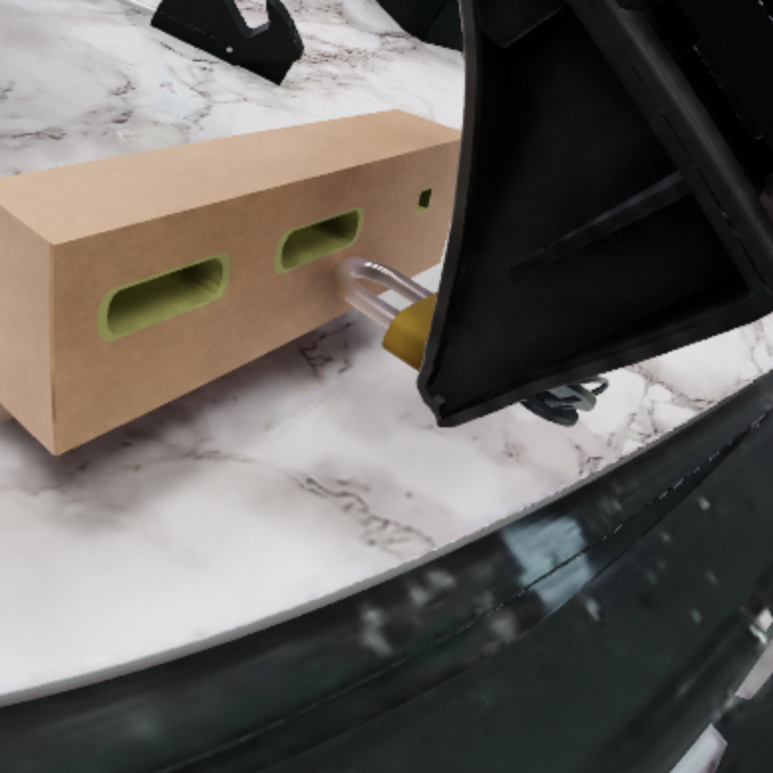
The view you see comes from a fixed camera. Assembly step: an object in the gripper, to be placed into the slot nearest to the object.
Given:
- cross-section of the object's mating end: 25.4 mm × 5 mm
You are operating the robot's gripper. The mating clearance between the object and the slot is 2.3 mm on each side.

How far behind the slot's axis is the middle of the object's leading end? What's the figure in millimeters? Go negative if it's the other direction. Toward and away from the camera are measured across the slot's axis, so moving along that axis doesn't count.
12.2
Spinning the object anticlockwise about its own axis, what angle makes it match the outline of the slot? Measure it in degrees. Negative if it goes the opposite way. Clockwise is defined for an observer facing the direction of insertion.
8.2
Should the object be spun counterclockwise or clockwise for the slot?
Counterclockwise
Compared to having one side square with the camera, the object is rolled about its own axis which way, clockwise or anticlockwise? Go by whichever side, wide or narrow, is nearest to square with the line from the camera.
Anticlockwise
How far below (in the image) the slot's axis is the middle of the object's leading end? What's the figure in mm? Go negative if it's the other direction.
3.6
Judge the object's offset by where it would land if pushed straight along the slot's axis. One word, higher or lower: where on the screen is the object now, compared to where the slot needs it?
lower
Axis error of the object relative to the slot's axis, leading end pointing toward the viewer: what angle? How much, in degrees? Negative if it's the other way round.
7.7
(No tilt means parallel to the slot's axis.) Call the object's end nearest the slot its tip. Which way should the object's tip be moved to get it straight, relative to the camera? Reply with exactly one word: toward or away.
away
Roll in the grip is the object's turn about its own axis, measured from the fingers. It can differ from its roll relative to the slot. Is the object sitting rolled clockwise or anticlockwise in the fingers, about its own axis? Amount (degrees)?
8.9° clockwise
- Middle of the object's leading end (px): (338, 263)
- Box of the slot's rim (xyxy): [281, 210, 358, 269]
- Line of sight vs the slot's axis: 59.2°
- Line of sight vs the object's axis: 69.1°
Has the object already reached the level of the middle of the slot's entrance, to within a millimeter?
Yes
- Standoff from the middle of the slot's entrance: 0.2 mm
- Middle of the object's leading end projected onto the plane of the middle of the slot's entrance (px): (338, 262)
